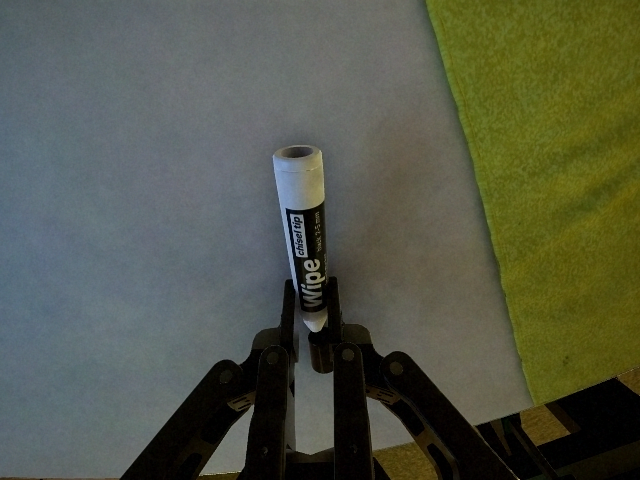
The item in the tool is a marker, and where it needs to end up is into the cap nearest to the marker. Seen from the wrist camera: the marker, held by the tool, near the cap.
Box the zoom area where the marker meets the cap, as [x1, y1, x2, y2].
[260, 270, 370, 380]
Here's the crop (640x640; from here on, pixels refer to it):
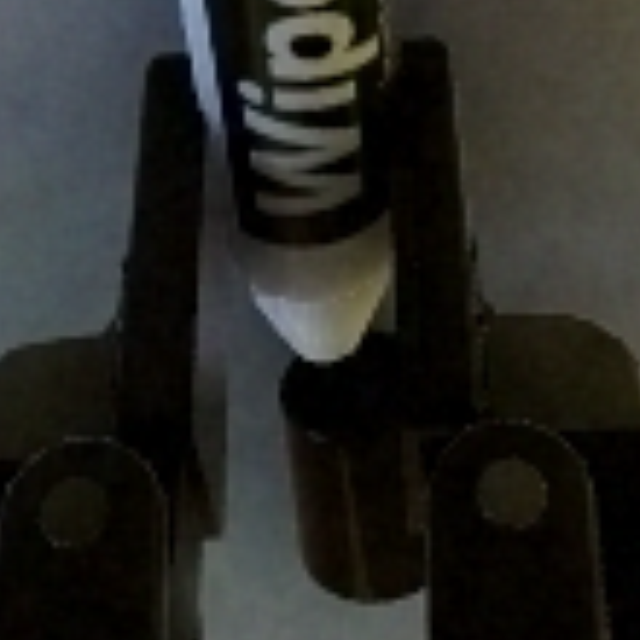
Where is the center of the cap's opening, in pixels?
[351, 381]
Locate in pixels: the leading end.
[324, 328]
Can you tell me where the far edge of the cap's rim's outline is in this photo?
[341, 335]
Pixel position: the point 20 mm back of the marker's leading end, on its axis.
[312, 210]
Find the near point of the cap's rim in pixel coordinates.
[362, 431]
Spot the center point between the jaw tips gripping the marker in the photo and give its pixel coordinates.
[304, 101]
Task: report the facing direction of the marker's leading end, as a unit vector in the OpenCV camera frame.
[0.05, 0.80, 0.60]
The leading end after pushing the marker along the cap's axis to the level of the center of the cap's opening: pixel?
[336, 382]
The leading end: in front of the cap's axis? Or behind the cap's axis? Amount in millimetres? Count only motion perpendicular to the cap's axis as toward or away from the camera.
0 mm
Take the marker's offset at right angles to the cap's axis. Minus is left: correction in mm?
2 mm
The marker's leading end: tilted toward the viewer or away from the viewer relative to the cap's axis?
Away
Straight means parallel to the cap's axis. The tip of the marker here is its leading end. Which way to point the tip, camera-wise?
Toward the camera.
